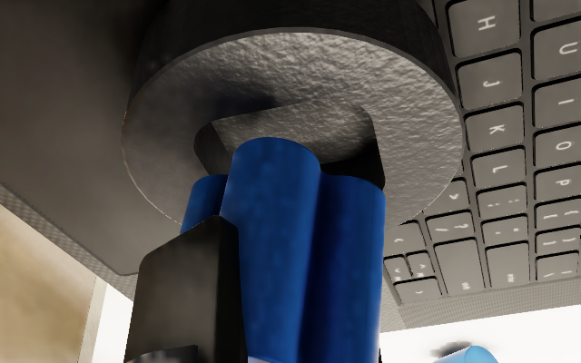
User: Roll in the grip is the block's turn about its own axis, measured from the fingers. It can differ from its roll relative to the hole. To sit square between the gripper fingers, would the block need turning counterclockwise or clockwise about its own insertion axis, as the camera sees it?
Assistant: Clockwise
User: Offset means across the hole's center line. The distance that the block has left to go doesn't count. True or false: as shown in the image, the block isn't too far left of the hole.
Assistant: False
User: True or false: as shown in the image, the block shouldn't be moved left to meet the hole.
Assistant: True
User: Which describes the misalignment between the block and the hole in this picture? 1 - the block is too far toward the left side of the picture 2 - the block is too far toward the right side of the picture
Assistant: 1
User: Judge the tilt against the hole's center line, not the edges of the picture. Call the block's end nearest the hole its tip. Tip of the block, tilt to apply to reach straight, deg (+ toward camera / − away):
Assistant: -4°
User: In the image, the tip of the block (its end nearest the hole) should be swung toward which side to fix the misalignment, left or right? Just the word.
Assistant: left
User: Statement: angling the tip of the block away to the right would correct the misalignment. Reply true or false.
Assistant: false
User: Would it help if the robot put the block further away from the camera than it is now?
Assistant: Yes
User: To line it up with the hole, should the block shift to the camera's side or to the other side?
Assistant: the other side
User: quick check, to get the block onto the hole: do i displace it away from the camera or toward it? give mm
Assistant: away from the camera, 3.1 mm
